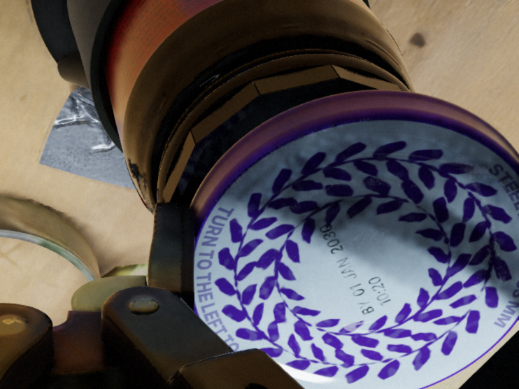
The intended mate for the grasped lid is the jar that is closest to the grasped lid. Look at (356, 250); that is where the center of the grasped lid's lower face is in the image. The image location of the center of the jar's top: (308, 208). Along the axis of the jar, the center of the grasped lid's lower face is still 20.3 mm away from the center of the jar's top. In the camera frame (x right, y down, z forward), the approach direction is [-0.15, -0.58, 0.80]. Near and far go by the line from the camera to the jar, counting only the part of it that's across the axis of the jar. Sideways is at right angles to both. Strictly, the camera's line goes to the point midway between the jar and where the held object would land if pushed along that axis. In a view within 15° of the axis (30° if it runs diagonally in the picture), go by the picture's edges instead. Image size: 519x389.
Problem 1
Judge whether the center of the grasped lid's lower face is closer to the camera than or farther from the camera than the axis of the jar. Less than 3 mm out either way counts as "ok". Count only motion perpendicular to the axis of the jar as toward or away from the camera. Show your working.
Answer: Leading end at (356, 250), jar at (308, 208)
Gap along the axis ≈ 20.3 mm
Pushed straight on, it lands at (324, 191)
Its miss has a component of 8.1 px closer to the camera
Scale that way ≈ 3.72 px/mm
Offset = 8.1 / 3.72 = 2.2 mm
Answer: ok

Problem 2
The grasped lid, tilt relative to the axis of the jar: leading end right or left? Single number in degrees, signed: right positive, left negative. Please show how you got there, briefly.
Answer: Leading end at (356, 250)
10 mm back along its center line: (366, 282)
If it were straight, that would be at (374, 284)
The difference has a component of 6.5 px left
At about 5.66 px/mm, that's 6.5 / 5.66 = 1.1 mm
Its rear end leans asin(1.1 / 10) = 6° that way, so its leading end points right
Answer: 6

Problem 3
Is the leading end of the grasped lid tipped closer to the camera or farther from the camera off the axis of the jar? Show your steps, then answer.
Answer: If it were straight, the grasped lid would be seen about 43° from end-on
It's seen about 37° from end-on
Its rear end leans 43 - 37 = 6° closer to the camera, so its leading end points farther from the camera
Answer: Farther
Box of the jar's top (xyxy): [169, 81, 443, 314]
